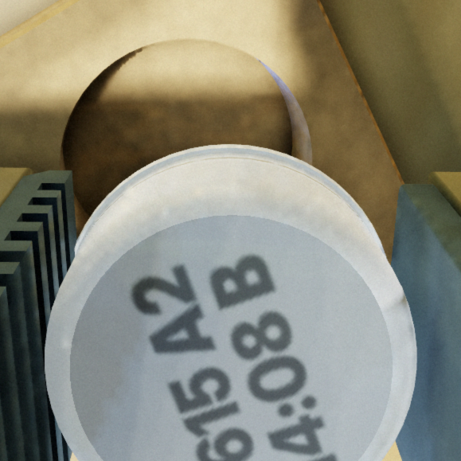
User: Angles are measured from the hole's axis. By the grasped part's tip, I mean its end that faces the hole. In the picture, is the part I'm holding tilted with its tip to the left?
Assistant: No

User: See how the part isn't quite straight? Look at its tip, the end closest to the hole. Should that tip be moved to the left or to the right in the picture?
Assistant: Left

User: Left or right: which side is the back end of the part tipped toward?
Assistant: Left

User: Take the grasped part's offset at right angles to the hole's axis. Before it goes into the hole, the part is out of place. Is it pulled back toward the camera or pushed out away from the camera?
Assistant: Pushed out

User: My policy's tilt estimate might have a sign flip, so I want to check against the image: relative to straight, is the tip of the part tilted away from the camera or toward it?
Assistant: The tip is tilted away from the camera.

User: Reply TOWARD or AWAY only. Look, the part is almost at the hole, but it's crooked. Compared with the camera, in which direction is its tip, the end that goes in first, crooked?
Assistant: AWAY

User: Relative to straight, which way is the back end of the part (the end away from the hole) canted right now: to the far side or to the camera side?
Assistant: Camera side
